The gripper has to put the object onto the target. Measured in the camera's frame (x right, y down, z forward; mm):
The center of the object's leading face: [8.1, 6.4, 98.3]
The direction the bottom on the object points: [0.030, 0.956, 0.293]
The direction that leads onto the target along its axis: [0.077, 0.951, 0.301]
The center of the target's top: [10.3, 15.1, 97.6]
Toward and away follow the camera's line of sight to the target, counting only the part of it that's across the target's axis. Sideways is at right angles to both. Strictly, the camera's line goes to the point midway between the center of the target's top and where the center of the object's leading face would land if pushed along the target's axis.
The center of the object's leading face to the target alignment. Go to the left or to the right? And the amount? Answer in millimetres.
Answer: Right, 1.8 mm
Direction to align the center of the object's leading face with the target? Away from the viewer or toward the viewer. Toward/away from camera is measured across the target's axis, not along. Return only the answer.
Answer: Toward
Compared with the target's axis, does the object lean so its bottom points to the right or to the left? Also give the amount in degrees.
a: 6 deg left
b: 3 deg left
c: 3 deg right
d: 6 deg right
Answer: b
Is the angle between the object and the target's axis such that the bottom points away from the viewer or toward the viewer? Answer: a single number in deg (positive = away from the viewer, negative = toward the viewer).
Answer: -1
